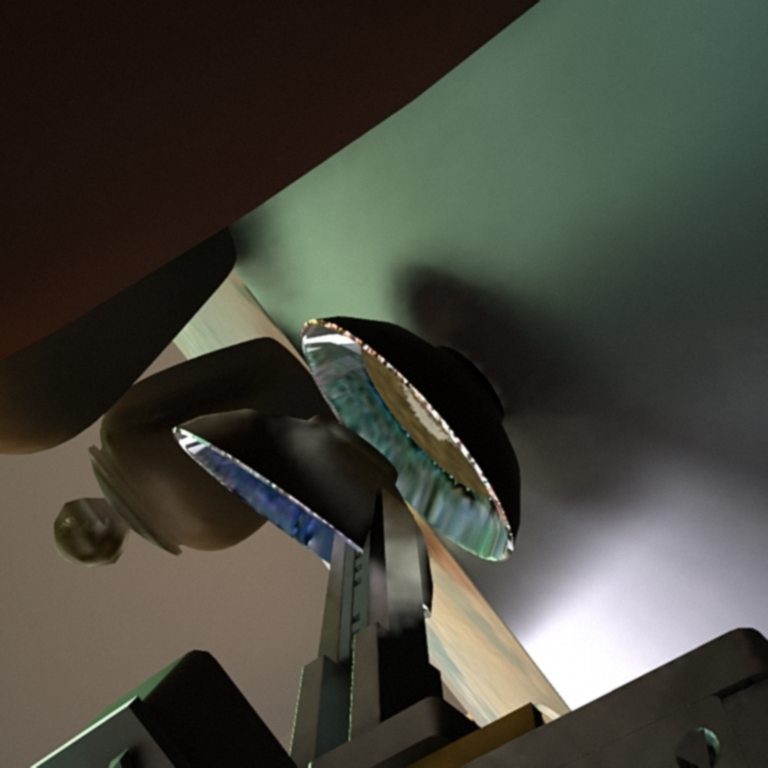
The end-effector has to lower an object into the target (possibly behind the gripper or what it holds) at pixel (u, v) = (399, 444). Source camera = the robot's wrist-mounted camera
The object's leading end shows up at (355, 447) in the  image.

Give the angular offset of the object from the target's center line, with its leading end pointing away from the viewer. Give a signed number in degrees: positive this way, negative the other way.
0

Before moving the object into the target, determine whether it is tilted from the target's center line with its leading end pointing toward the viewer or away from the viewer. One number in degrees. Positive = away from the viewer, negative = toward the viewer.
0

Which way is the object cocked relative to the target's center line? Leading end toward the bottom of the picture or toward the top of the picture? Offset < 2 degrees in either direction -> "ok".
Up

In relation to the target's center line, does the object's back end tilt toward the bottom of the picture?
Yes

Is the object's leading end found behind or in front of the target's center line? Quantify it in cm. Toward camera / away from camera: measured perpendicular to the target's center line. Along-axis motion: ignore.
0.4 cm behind

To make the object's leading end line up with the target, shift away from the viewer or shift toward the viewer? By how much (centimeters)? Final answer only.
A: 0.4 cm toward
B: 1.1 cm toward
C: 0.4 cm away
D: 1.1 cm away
A
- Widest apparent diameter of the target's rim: 295 px
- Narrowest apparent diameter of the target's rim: 75 px
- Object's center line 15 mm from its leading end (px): (324, 490)
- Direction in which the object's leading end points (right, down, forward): [0.56, -0.77, 0.30]
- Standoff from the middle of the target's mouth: 0.9 cm
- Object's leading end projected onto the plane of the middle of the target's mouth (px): (379, 427)
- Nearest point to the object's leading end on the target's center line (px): (375, 465)
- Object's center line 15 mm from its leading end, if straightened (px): (314, 481)
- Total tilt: 14 degrees
